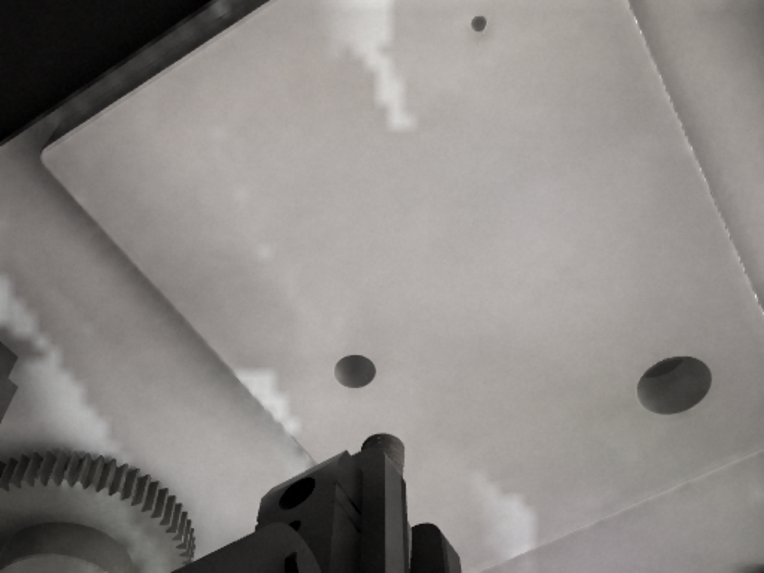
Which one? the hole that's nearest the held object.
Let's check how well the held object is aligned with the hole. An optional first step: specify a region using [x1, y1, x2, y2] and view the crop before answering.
[280, 300, 540, 560]
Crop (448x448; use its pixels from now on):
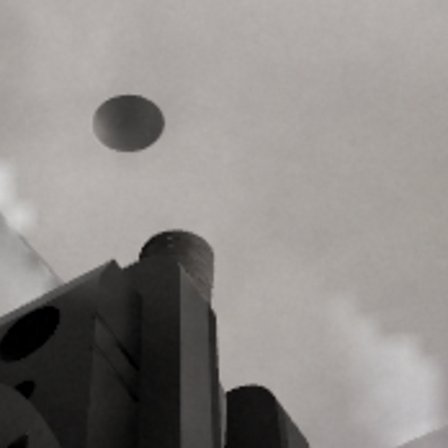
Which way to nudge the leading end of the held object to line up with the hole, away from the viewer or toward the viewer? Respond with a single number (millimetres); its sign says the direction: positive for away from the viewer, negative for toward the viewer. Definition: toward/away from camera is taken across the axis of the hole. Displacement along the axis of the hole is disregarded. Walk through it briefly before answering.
Leading end at [177, 258], hole at [127, 124]
Gap along the axis ≈ 29.7 mm
Pushed straight in, it lands at [164, 94]
Its miss has a component of 28.2 px toward the viewer
Scale that way ≈ 6.29 px/mm
Offset = 28.2 / 6.29 = 4.5 mm
Answer: 4.5
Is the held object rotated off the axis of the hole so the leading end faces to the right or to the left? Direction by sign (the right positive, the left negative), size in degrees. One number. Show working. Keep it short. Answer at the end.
Leading end at [177, 258]
10 mm back along its center line: [169, 323]
If it were straight, that would be at [182, 326]
The difference has a component of 12.5 px to the left
At about 9.72 px/mm, that's 12.5 / 9.72 = 1.3 mm
Its rear end leans asin(1.3 / 10) = 7° that way, so its leading end points to the right
Answer: 7
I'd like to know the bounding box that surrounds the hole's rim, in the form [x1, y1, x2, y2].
[92, 96, 162, 152]
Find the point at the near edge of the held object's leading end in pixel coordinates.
[175, 228]
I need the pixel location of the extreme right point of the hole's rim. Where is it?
[163, 122]
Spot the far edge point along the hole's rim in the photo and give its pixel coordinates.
[129, 152]
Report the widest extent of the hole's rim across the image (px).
70 px
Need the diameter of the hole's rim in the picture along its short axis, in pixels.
55 px
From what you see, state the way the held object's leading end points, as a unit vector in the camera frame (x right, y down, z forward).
[0.08, -0.50, 0.86]
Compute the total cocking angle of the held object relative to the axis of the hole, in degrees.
8°
